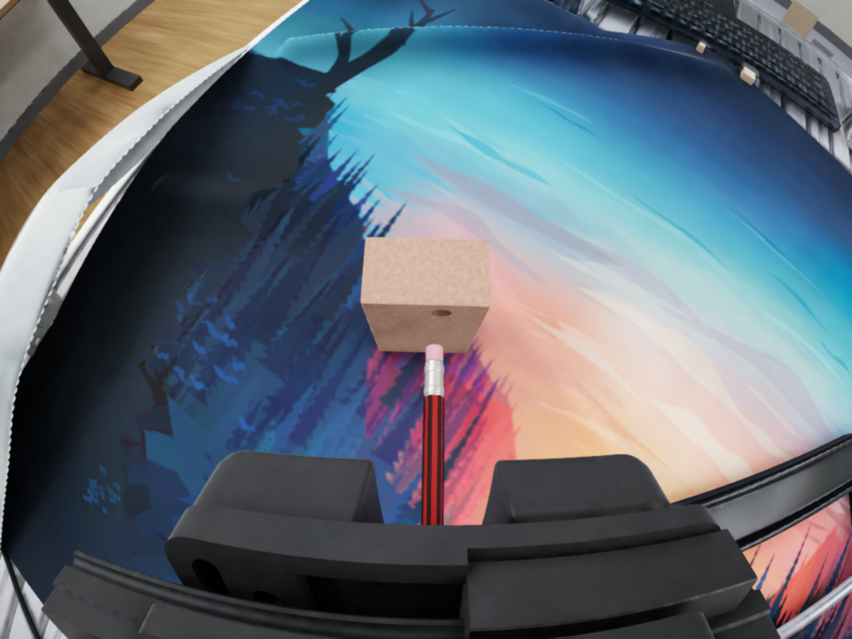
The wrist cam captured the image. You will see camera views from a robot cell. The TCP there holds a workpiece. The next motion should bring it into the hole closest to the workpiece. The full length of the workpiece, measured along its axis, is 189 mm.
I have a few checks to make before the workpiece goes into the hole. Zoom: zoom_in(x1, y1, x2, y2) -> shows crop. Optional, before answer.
zoom_in(370, 290, 540, 460)
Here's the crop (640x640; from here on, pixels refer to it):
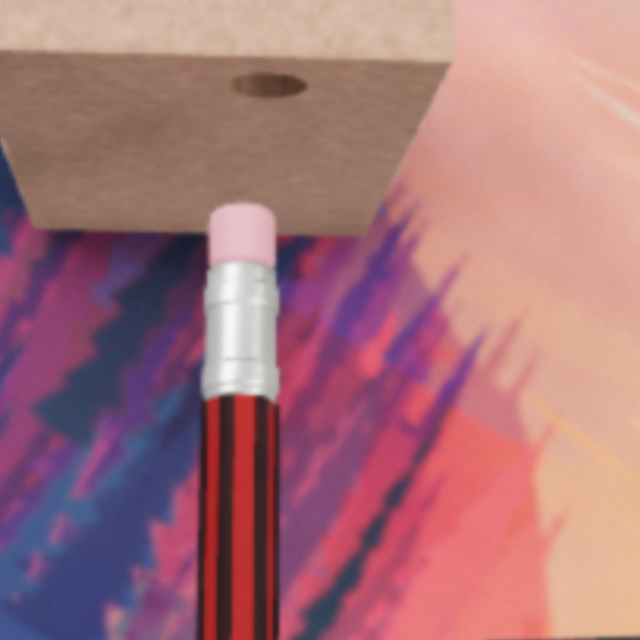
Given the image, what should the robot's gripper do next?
Tilt the workpiece's tail end 9 deg to the far side, pivoting on its leading end. Shift the workpiece 2.6 mm right and 1.8 mm to the far side. Then push it straight in.
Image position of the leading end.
(242, 212)
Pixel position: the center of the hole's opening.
(267, 85)
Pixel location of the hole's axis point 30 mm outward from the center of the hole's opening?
(263, 345)
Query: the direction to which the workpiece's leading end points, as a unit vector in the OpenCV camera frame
[0.02, -0.90, 0.44]
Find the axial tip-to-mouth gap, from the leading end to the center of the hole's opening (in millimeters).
15.4 mm
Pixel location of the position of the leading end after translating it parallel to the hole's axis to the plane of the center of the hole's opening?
(244, 80)
